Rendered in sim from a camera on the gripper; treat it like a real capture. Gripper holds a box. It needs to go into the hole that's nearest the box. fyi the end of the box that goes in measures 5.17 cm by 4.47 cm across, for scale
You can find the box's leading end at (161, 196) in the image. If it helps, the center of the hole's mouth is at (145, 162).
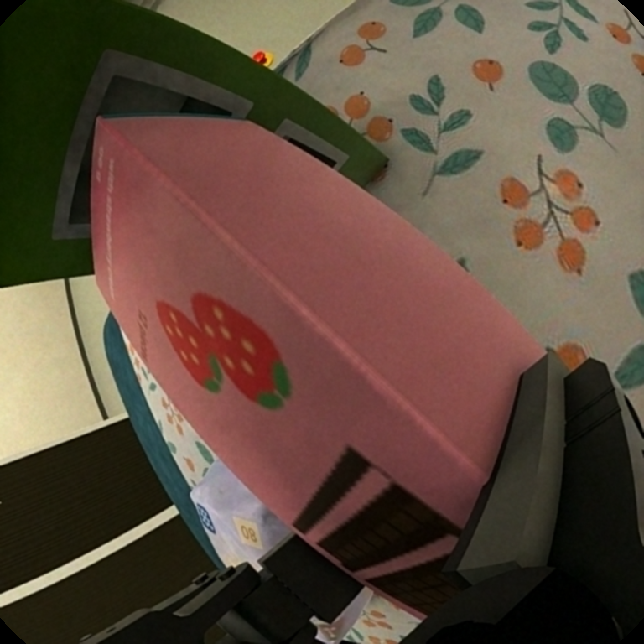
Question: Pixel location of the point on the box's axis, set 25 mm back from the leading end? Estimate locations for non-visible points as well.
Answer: (204, 241)

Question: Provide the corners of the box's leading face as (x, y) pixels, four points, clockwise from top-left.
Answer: (95, 114), (243, 116), (204, 247), (94, 284)

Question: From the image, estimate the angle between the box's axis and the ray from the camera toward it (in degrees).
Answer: 40

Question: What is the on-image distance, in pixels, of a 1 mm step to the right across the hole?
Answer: 3.0

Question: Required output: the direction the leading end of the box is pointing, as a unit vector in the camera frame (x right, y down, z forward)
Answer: [-0.71, -0.67, 0.20]

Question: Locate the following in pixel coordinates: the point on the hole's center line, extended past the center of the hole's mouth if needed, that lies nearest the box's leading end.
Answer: (162, 195)

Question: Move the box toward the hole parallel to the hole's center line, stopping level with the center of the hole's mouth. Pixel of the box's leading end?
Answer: (144, 163)

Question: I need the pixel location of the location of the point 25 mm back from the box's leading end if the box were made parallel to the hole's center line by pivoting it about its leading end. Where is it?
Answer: (192, 252)

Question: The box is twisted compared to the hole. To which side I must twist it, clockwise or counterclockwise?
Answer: Clockwise

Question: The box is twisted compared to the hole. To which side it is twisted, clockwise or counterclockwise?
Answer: Counterclockwise

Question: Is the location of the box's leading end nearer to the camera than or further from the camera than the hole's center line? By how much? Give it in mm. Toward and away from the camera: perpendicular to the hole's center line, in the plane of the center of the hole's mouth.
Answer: 0 mm

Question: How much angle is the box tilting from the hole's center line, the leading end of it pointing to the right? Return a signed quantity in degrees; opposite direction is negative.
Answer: -9

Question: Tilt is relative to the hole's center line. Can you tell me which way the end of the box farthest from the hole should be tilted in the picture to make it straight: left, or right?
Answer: Left

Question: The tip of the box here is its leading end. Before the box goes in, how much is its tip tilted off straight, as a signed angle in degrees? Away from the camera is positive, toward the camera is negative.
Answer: +2°

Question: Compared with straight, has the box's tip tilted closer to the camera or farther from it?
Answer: Farther from the camera.

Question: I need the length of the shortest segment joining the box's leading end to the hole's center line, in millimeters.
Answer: 0
